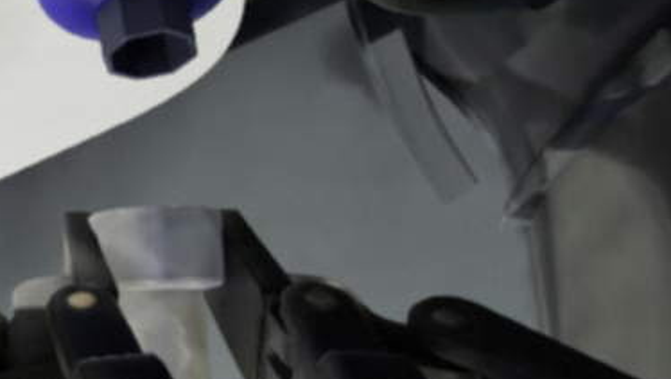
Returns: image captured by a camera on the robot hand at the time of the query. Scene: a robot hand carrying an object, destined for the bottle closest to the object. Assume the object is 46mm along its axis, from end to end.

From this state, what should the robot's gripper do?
Tilt the object's rear end 6° right and 10° closer to the camera, pivoting on its leading end. Shift the object 5.6 mm right and 4.6 mm closer to the camera. Then slide it straight on.
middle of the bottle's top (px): (150, 56)
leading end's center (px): (153, 215)
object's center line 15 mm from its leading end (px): (158, 285)
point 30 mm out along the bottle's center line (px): (172, 174)
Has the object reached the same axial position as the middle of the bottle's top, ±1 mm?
no
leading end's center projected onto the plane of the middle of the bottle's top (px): (128, 69)
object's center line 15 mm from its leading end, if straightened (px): (165, 283)
